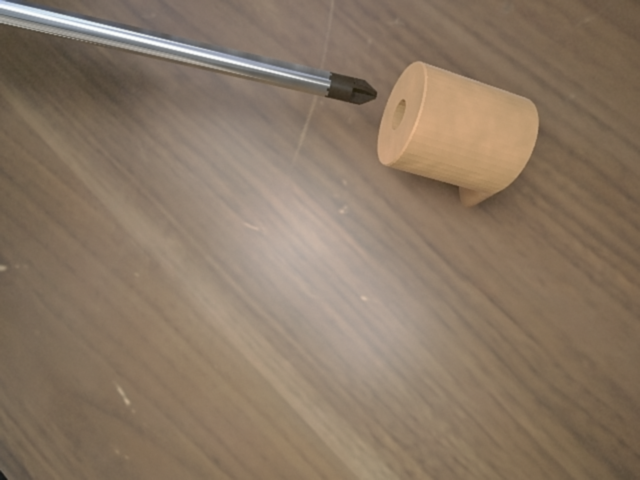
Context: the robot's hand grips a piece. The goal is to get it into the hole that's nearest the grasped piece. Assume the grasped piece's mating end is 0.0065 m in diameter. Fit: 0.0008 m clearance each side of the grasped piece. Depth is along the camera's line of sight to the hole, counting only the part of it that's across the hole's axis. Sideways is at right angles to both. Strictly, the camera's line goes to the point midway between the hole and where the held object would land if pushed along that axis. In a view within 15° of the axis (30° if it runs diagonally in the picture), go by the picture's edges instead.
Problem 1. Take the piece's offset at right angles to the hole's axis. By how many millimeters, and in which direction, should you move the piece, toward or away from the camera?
5.6 mm toward the camera
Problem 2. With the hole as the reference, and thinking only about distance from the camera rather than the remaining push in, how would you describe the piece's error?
Further from the camera than the target
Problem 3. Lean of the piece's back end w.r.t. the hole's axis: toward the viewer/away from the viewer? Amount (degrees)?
away, 5 degrees
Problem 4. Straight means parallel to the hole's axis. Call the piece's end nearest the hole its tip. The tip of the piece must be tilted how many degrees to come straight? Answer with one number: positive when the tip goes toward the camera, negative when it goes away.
-5°
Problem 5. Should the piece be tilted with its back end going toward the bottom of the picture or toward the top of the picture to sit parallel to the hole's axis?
up
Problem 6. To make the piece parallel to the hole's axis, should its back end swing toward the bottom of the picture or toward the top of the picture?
up
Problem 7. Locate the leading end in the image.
x=376, y=95
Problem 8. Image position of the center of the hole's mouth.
x=398, y=114
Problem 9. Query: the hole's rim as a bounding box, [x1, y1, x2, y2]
[391, 99, 405, 129]
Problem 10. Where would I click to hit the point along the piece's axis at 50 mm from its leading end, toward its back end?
x=192, y=53
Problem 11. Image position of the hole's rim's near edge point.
x=403, y=116
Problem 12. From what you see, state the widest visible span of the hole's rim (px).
32 px
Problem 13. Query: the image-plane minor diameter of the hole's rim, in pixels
10 px
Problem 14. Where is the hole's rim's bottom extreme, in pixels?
x=393, y=129
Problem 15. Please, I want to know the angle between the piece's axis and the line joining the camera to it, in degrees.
80 degrees
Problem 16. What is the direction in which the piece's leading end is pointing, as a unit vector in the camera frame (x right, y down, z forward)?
[0.98, 0.18, 0.11]
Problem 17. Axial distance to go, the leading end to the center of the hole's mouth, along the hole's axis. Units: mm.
6.0 mm
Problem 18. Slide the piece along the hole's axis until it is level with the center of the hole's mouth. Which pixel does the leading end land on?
x=396, y=102
